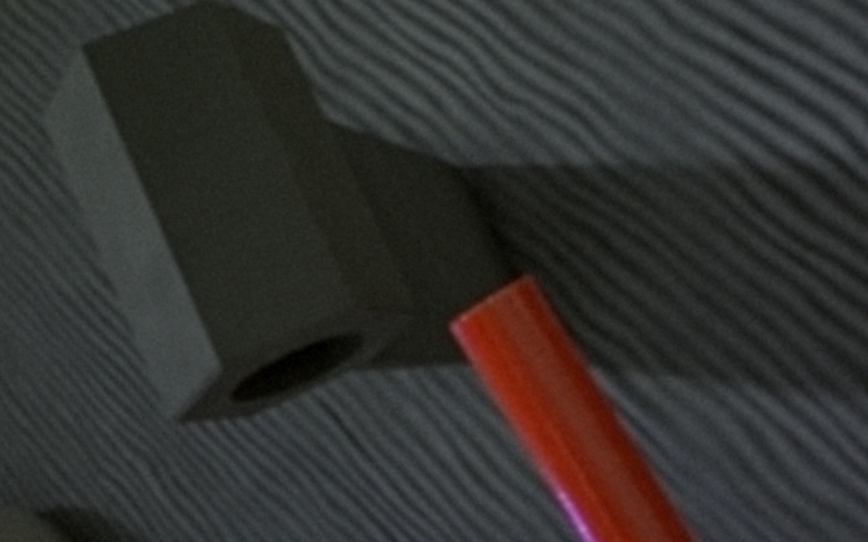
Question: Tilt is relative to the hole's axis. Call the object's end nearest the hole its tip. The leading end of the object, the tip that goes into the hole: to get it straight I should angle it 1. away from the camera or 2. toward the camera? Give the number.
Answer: 1
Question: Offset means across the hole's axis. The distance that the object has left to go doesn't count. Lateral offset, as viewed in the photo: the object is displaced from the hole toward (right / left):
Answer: Right
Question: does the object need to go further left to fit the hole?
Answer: yes
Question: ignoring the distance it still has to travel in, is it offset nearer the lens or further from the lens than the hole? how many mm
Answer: nearer the lens, 14.9 mm
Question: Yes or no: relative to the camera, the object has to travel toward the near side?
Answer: No
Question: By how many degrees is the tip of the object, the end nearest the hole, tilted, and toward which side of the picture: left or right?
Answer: 7° to the left
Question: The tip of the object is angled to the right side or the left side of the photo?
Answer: It is angled to the left side.
